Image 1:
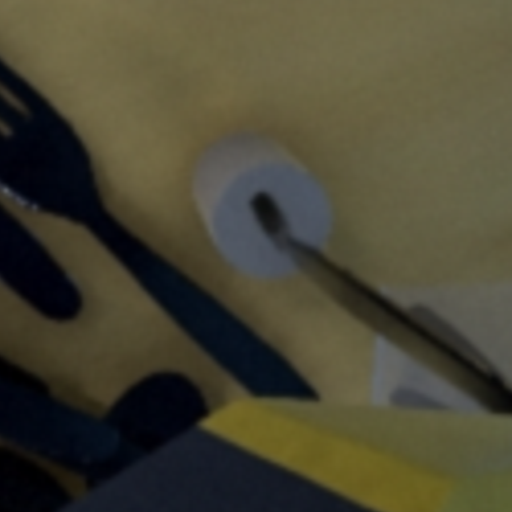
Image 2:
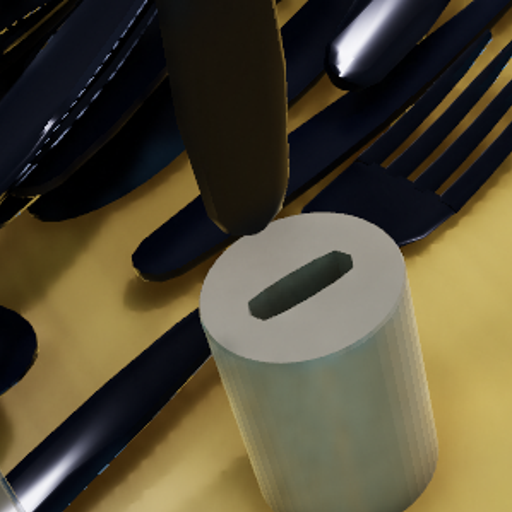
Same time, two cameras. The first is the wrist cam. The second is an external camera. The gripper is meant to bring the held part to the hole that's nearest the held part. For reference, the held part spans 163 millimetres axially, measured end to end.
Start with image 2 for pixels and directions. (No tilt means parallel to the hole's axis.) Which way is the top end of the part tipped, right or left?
It's tipped right.

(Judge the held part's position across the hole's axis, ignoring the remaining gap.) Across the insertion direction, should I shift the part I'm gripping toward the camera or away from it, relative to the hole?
I should shift it away from the camera.

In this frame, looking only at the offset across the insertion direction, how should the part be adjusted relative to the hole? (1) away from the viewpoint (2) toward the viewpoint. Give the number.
1

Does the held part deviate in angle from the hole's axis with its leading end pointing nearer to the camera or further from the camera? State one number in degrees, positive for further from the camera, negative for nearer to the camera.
6

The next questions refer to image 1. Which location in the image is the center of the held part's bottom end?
[294, 252]

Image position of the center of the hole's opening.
[273, 222]

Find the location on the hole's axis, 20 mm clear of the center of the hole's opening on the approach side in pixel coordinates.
[292, 249]

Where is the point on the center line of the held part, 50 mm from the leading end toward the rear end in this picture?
[386, 321]

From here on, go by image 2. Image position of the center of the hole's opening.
[300, 285]

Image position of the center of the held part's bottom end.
[255, 225]

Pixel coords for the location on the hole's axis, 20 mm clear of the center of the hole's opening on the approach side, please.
[267, 160]

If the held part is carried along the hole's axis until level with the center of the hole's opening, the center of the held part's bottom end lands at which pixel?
[276, 300]

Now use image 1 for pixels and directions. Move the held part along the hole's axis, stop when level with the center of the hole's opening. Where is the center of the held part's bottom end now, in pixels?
[282, 235]

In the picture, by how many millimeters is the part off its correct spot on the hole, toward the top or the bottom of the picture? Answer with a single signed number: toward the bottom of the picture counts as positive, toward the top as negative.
+3.3 mm

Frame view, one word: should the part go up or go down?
up
